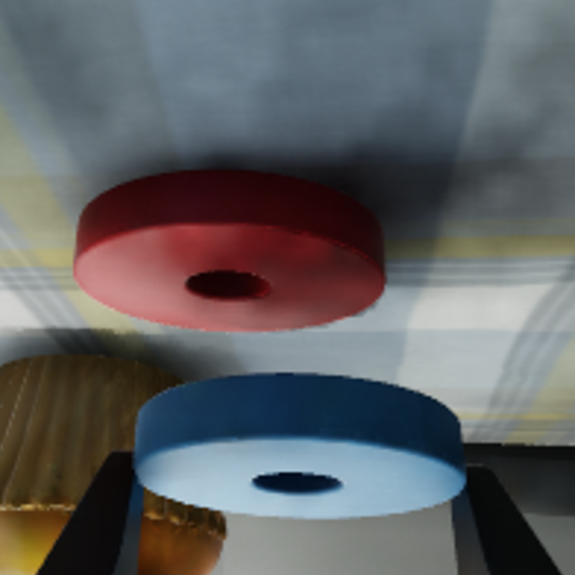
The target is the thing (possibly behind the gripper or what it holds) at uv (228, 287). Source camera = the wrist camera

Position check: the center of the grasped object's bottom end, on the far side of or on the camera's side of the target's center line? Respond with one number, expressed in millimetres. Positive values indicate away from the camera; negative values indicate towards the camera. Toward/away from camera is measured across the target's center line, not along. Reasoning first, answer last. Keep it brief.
Leading end at x=296, y=424, target at x=228, y=287
Gap along the axis ≈ 16.7 mm
Pushed straight on, it lands at x=296, y=306
Its miss has a component of 17.6 px away from the camera
Scale that way ≈ 2.29 px/mm
Offset = 17.6 / 2.29 = 7.7 mm
So: 7.7
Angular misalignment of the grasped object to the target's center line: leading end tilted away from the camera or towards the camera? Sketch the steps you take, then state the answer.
If it were straight, the grasped object would be seen about 78° from end-on
It's seen about 74° from end-on
Its rear end leans 78 - 74 = 4° towards the camera, so its leading end points away from the camera
So: Away
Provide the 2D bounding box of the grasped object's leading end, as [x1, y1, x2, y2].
[137, 371, 460, 464]
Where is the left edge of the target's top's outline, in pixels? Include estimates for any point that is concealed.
x=72, y=282
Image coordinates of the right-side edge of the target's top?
x=387, y=291
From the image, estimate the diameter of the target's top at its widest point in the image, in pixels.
317 px
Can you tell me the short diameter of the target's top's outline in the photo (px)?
108 px
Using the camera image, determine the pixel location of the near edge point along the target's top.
x=223, y=224
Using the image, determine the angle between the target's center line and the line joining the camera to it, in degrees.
71 degrees
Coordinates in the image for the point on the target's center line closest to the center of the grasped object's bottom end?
x=223, y=409
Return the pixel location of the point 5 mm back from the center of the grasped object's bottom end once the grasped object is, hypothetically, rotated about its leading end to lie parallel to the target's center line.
x=296, y=462
